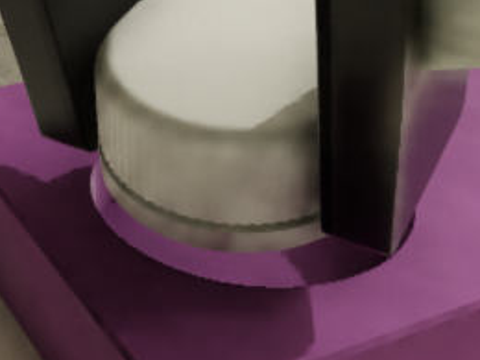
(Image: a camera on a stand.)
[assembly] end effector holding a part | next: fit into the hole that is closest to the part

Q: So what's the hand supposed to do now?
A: Tilt the part's upper end 3° to the right and 10° away from the viewer, pivoting on its bottom. Move the part 2 mm away from the viewer. Then push it straight in.

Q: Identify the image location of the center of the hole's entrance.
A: (247, 186)

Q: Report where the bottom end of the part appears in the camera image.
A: (236, 153)

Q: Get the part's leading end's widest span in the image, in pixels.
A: 280 px

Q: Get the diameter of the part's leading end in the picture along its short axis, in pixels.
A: 182 px

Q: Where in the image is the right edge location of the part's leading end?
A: (381, 163)

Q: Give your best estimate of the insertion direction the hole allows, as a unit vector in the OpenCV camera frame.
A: [0.04, 0.87, 0.50]

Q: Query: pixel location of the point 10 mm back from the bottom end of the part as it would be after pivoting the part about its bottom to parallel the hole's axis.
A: (244, 74)

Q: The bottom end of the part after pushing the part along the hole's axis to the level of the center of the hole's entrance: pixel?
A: (232, 195)
